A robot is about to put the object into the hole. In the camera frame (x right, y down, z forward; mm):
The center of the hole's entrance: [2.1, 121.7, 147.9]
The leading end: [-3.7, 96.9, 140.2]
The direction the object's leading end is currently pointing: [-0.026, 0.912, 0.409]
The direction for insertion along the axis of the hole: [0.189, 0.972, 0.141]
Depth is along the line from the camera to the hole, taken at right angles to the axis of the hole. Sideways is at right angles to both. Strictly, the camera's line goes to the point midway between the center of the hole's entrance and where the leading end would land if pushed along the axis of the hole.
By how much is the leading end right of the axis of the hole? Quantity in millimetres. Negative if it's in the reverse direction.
-2
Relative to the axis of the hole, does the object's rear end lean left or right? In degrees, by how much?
right, 9°
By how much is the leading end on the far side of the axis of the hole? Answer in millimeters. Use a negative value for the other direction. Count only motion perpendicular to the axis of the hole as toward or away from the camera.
-4
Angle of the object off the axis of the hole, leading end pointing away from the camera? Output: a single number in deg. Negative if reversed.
18
